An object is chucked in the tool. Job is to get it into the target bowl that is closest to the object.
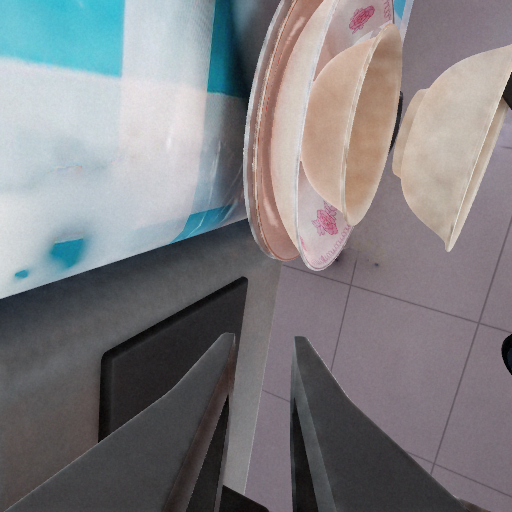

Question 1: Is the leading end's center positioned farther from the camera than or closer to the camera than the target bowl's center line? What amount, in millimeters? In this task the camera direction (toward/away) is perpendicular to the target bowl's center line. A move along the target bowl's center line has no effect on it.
Unclear from this view: probably between 6.0 mm closer and 6.0 mm farther. A closer look or another angle would help.
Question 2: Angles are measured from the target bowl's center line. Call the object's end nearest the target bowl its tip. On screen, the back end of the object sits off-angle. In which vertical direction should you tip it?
Up
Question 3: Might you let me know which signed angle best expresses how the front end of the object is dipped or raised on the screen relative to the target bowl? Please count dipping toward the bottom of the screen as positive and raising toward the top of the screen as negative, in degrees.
-4°
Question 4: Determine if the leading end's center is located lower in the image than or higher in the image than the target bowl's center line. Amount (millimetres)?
1.1 mm higher
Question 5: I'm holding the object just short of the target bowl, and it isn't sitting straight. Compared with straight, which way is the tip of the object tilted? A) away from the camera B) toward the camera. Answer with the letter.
A
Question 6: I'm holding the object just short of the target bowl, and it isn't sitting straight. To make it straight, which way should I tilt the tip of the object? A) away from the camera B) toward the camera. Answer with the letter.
B
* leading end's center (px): [408, 133]
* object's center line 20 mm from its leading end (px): [443, 141]
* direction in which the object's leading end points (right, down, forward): [-0.85, -0.33, 0.41]
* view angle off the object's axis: 78°
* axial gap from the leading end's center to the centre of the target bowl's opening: 19.2 mm
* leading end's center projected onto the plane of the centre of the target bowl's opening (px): [375, 128]
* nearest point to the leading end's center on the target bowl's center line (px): [408, 135]
